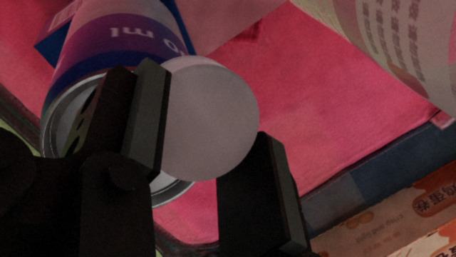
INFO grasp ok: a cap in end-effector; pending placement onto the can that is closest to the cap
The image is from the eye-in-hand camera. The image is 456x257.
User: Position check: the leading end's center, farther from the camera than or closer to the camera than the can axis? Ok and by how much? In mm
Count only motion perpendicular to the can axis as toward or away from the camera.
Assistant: closer, 11.5 mm

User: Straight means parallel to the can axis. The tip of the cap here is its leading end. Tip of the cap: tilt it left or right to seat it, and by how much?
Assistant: Right by 9°

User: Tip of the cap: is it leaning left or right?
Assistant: Left.

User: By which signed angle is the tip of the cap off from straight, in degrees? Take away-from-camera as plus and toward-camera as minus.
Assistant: +10°

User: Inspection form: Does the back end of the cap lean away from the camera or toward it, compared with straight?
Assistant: The back end leans 10° toward the camera.

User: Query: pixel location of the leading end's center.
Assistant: (189, 111)

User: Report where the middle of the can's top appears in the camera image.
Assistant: (129, 144)

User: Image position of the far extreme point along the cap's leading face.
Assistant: (197, 161)

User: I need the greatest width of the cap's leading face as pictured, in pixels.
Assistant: 112 px

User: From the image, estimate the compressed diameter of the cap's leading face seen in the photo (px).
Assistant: 103 px

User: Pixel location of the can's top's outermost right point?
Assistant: (199, 133)

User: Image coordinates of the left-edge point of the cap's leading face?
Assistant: (133, 122)

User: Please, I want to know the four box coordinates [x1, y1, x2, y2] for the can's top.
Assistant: [54, 79, 198, 199]

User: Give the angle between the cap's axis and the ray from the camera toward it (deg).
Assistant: 23 deg

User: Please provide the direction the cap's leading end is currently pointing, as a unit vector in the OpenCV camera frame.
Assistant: [-0.35, -0.31, 0.88]

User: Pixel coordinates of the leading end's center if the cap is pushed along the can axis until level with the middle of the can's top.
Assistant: (186, 102)

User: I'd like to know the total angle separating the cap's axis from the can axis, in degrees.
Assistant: 13 deg
